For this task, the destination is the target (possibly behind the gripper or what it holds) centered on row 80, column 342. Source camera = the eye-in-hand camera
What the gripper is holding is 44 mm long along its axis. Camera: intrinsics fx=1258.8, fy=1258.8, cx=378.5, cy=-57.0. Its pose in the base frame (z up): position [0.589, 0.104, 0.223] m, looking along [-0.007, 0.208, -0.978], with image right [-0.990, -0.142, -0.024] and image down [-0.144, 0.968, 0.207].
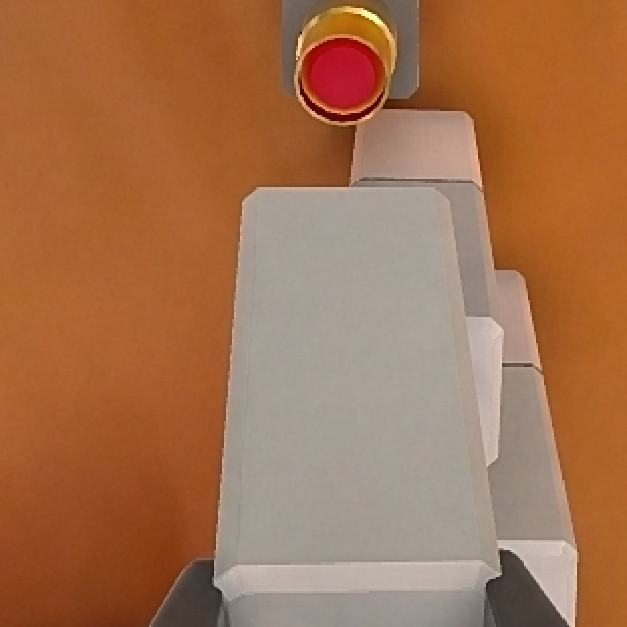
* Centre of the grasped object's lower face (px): (344, 266)
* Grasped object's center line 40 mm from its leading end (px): (354, 621)
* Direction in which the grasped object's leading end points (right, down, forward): [-0.04, -0.48, 0.88]
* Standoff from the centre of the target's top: 40 mm
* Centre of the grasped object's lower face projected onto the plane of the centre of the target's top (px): (359, 132)
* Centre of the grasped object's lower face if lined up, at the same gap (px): (322, 199)

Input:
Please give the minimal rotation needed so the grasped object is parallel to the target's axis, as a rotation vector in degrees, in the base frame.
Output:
[16, 6, 0]

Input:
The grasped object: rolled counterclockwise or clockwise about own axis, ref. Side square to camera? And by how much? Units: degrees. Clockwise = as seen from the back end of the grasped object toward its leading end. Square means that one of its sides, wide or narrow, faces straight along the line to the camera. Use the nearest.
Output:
Clockwise, 3 degrees

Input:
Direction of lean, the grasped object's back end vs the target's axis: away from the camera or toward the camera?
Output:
Away

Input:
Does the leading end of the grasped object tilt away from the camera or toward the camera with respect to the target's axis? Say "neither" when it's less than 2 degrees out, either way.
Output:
Toward

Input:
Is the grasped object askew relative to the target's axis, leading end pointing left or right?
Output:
Left

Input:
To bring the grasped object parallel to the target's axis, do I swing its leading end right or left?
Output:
Right

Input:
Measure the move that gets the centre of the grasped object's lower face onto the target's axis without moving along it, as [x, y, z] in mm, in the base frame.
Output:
[3.3, -7.2, 0.0]

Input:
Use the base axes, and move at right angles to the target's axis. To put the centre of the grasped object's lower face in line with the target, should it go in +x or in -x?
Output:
+x

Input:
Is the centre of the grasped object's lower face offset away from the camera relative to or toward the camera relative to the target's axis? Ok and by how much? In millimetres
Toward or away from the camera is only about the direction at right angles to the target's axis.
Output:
Away, 7 mm

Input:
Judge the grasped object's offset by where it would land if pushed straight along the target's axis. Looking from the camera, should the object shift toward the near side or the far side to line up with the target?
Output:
Near side

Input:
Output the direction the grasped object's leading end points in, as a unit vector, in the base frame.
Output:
[0.11, -0.27, -0.96]
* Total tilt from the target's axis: 17 degrees
